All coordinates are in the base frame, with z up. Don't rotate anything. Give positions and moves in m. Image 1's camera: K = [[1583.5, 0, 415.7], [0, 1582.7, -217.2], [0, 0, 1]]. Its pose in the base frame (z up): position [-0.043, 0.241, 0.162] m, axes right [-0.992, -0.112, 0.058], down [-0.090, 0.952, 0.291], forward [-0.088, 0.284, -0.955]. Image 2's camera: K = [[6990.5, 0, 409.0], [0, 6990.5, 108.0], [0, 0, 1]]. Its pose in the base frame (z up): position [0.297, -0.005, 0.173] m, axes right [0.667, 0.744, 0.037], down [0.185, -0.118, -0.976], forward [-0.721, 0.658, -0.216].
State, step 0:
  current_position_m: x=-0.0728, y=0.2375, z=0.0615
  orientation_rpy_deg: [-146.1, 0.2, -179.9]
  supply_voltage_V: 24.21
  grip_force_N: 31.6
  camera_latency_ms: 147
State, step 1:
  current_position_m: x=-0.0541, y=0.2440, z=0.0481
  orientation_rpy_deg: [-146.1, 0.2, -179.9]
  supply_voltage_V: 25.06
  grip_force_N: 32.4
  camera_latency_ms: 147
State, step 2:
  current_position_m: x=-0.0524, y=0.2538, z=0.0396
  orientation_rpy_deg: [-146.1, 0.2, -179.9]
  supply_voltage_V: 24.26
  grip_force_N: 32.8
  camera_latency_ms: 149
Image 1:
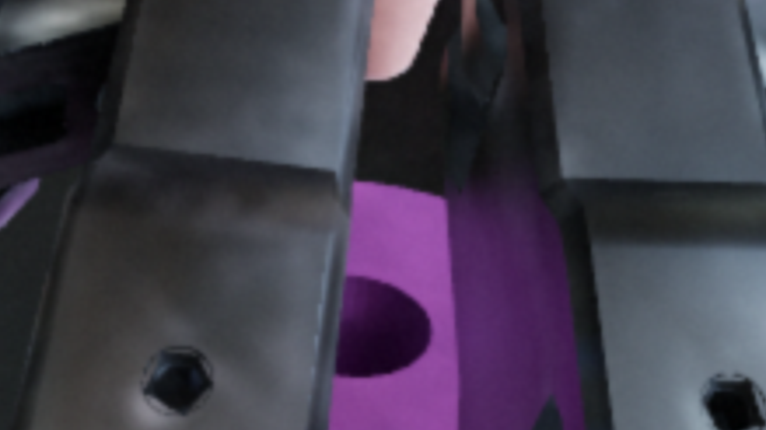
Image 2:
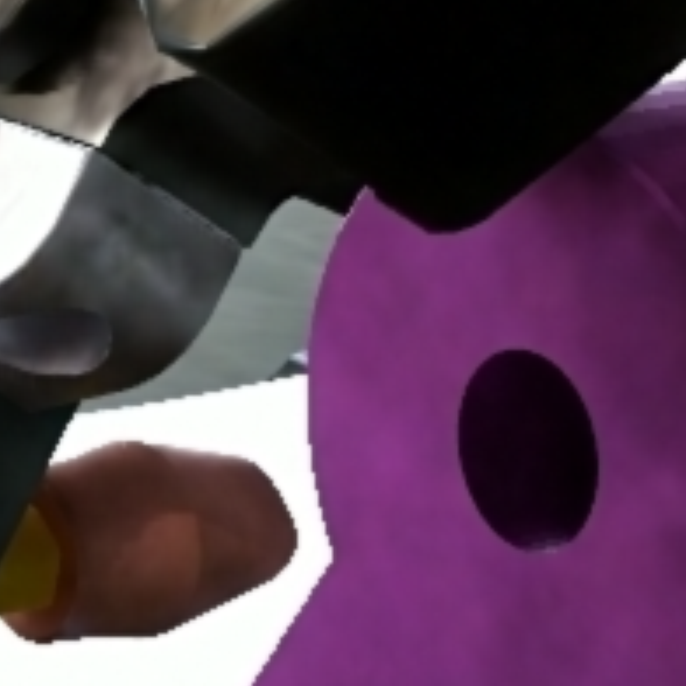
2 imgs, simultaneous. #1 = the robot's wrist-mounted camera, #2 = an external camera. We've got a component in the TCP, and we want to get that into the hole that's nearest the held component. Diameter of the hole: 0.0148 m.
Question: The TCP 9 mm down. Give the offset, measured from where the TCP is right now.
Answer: x=0.0000, y=0.0000, z=-0.0090

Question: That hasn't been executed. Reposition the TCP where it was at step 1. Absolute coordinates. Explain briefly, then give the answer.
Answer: Now at x=-0.0524, y=0.2538, z=0.0396
Move by x=-0.0017, y=-0.0098, z=0.0085
x: -0.0524 - 0.0017 = -0.0541
y: 0.2538 - 0.0098 = 0.2440
z: 0.0396 + 0.0085 = 0.0481
Answer: x=-0.0541, y=0.2440, z=0.0481

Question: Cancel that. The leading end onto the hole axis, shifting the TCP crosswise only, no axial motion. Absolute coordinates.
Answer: x=-0.0540, y=0.2538, z=0.0398
